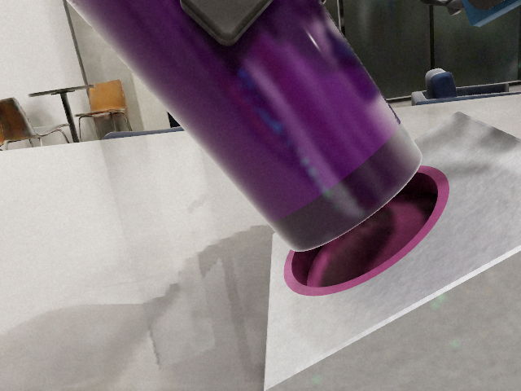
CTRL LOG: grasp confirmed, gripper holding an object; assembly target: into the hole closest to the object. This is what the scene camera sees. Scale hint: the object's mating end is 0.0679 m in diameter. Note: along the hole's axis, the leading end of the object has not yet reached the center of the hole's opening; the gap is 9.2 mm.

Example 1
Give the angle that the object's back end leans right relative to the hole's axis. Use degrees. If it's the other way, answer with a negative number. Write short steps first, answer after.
Leading end at (354, 202)
50 mm back along its center line: (281, 108)
If it were straight, that would be at (283, 107)
The difference has a component of 2.1 px left
At about 2.51 px/mm, that's 2.1 / 2.51 = 0.8 mm
Its back end leans asin(0.8 / 50) = 1° that way, so its leading end points right
Answer: -1
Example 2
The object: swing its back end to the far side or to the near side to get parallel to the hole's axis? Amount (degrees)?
near side, 10 deg
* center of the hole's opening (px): (358, 225)
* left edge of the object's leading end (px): (291, 248)
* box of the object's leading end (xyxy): [292, 153, 424, 253]
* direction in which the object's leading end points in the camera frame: [0.62, 0.78, 0.08]
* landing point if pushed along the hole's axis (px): (365, 218)
